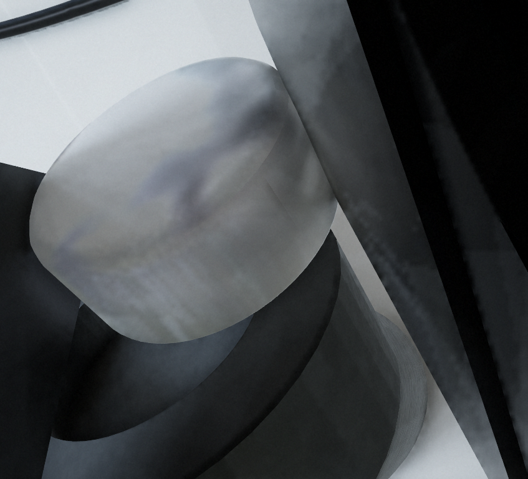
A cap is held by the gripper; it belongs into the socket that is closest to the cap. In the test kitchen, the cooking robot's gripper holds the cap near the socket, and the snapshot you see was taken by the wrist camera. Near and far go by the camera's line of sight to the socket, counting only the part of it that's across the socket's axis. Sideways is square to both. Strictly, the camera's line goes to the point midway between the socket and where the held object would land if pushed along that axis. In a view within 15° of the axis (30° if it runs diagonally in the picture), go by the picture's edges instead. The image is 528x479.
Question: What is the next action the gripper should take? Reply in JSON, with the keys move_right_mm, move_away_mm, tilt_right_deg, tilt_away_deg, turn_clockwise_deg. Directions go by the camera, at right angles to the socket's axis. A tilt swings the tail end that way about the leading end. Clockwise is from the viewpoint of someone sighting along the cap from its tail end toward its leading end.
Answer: {"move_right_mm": -18.2, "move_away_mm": 10.8, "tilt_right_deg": 3, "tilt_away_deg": 10, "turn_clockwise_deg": 0}
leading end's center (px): [209, 229]
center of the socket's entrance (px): [141, 326]
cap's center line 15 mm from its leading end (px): [157, 159]
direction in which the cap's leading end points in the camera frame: [0.48, 0.64, 0.60]
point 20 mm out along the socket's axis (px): [74, 242]
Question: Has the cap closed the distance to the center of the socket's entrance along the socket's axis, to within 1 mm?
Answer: no
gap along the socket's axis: 13 mm
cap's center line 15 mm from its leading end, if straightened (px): [157, 150]
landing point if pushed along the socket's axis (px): [248, 289]
